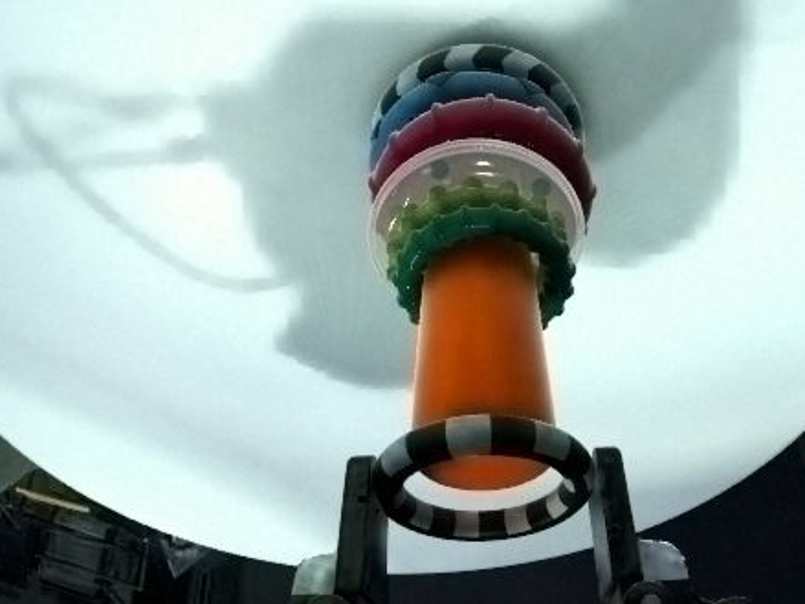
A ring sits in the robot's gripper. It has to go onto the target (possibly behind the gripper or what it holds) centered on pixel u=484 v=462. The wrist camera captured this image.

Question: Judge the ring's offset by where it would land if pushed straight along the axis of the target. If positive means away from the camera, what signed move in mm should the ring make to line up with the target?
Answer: -2.9 mm
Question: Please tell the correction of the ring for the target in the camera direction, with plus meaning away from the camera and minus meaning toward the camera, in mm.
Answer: -2.9 mm
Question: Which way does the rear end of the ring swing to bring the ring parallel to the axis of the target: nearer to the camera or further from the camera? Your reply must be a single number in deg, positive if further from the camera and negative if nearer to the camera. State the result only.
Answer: 0
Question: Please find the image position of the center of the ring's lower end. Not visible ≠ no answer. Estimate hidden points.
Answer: [482, 471]
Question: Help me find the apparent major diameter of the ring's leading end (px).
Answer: 212
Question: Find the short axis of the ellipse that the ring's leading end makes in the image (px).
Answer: 106
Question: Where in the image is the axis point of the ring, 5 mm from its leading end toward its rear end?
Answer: [483, 488]
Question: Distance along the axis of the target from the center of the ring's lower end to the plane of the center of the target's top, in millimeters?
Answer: 1.2 mm
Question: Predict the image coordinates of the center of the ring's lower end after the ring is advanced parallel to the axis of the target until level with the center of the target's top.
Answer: [482, 467]
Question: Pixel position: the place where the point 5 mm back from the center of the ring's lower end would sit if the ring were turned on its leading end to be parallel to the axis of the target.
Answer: [483, 488]
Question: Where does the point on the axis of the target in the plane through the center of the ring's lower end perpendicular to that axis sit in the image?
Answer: [485, 466]
